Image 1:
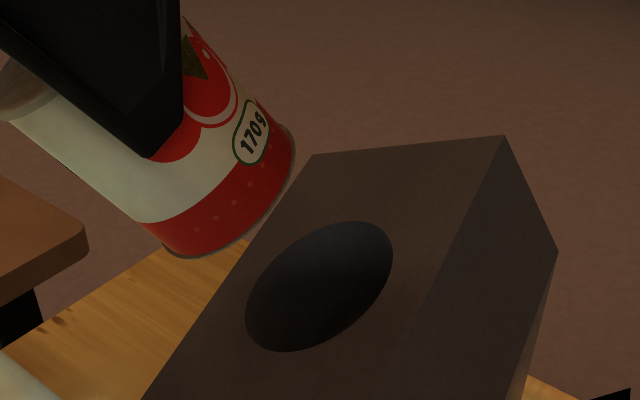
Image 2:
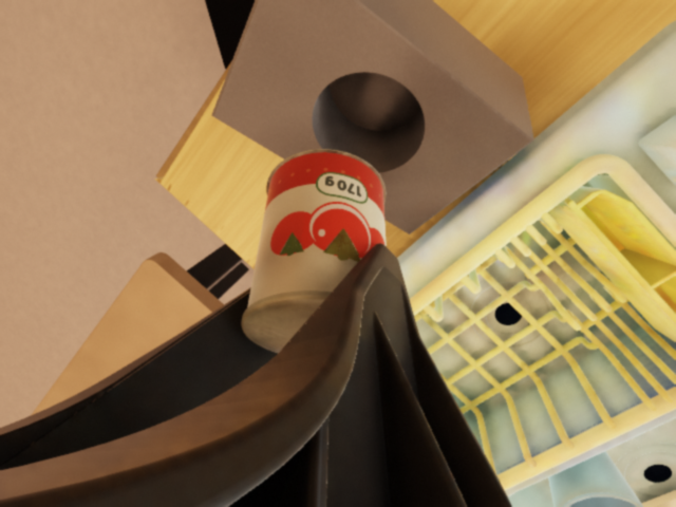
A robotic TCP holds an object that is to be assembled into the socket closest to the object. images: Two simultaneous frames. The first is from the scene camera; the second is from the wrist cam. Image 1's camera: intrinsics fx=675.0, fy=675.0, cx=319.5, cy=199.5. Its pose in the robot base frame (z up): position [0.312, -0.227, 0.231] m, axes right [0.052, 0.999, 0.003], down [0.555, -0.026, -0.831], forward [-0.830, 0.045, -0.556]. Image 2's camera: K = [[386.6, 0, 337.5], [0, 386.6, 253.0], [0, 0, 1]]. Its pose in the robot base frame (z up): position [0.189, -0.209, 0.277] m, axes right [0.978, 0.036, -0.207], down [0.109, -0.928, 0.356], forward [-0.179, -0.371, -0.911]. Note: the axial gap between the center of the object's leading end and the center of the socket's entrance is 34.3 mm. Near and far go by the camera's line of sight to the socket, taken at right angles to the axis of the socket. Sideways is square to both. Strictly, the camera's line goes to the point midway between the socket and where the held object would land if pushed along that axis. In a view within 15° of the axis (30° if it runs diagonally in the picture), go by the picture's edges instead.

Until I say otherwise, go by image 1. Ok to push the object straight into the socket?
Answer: Not yet. Tilt the object's rear end 7° right and 7° away from the camera, pivoting on its leading end. Move the object 3.9 mm right and 13.4 mm towards the camera. Then push it straight in.
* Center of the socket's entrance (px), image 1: [316, 281]
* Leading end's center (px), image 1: [225, 186]
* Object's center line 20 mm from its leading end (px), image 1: [176, 141]
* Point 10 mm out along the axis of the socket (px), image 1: [298, 258]
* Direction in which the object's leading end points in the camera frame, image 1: [0.54, 0.57, 0.62]
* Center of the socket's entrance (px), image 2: [367, 128]
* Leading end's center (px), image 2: [326, 196]
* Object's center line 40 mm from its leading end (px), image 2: [320, 284]
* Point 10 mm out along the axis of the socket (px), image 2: [363, 142]
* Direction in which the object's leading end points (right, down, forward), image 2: [0.03, -0.82, 0.57]
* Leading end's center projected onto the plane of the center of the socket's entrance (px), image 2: [342, 144]
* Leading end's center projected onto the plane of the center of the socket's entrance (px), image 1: [289, 269]

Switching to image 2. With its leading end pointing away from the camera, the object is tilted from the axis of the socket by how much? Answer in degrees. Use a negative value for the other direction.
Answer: -1
